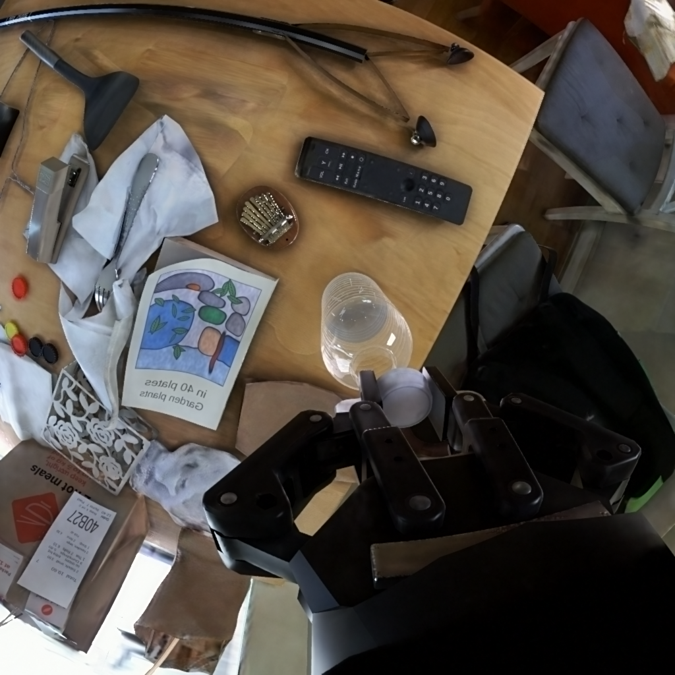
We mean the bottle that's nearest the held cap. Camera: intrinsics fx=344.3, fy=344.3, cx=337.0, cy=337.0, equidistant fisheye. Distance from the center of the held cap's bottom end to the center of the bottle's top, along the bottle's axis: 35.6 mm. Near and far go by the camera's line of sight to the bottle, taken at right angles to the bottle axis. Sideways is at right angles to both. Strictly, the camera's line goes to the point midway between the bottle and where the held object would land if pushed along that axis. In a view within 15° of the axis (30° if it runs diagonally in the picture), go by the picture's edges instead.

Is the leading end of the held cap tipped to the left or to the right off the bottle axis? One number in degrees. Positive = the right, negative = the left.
3.8
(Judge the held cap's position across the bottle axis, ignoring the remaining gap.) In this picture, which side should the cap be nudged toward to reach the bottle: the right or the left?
It should be nudged toward the left.
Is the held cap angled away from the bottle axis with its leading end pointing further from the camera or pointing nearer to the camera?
Nearer
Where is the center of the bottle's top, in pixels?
(373, 367)
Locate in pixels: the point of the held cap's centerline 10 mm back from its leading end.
(403, 404)
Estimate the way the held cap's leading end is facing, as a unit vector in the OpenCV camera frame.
[-0.02, -0.46, 0.89]
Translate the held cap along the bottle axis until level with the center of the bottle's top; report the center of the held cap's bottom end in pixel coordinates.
(387, 363)
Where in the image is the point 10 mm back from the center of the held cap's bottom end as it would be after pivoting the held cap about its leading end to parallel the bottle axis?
(404, 401)
